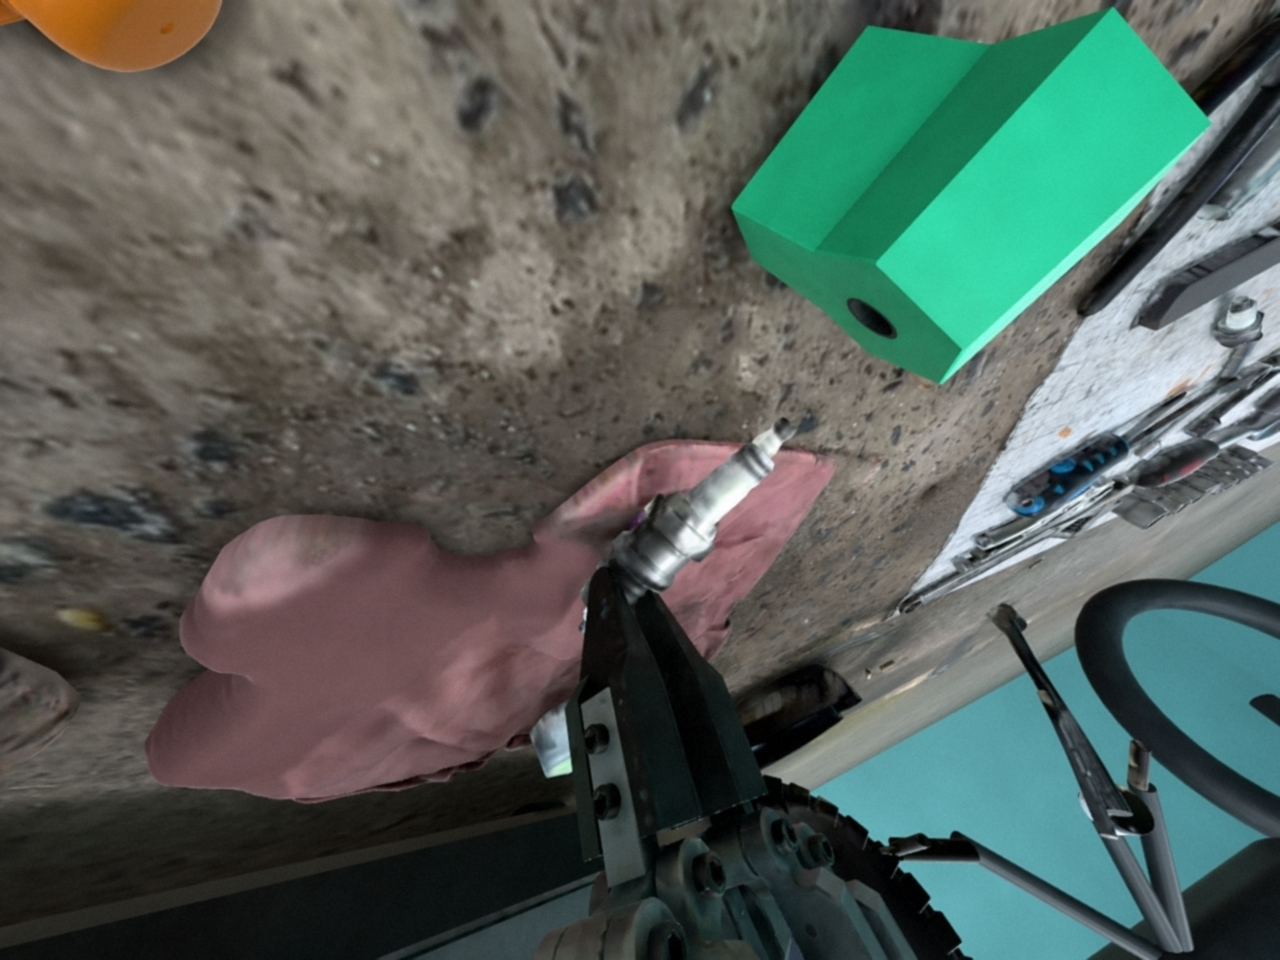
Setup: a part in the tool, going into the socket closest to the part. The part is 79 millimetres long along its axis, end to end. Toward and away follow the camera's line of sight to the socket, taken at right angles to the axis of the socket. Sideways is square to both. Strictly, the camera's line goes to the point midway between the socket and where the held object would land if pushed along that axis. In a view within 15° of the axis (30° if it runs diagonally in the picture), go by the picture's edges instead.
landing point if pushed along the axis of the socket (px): [889, 321]
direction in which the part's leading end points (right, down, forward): [0.69, -0.71, -0.12]
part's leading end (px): [788, 423]
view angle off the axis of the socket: 72°
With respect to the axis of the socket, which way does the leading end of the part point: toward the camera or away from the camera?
away
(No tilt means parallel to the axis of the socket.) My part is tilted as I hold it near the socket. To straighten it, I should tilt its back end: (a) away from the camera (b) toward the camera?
a
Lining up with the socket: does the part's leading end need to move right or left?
left
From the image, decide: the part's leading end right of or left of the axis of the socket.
right
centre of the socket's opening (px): [871, 318]
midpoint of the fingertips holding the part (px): [618, 573]
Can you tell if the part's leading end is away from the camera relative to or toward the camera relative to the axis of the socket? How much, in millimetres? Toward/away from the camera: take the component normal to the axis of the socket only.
toward, 6.2 mm
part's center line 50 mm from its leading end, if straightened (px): [669, 543]
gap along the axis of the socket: 33.4 mm
